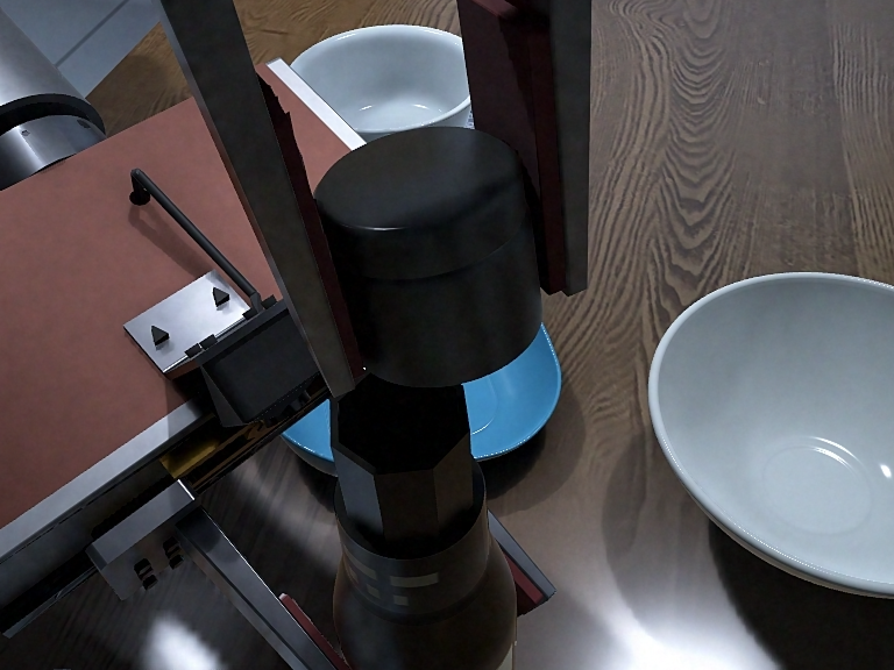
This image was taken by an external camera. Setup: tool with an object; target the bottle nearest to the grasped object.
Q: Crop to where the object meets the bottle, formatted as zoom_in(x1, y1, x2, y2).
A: zoom_in(210, 120, 640, 550)
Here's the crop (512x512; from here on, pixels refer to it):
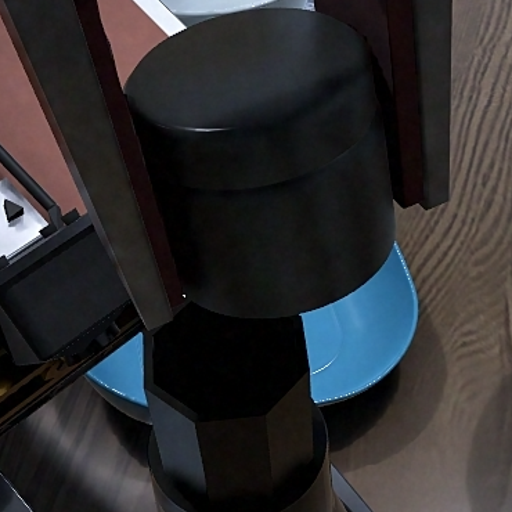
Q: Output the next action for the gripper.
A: Tilt the object's tail end 6 degrees right and 8 degrees toward the camera, pivoting on its lower end. Shift the object 9.5 mm left and 3.0 mm toward the camera. Then push it straight on.
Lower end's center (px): [280, 238]
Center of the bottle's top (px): [224, 351]
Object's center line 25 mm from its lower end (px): [245, 76]
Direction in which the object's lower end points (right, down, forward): [0.17, 0.76, 0.63]
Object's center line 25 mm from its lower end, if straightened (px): [271, 89]
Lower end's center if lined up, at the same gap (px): [212, 261]
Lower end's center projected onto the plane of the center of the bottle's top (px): [286, 328]
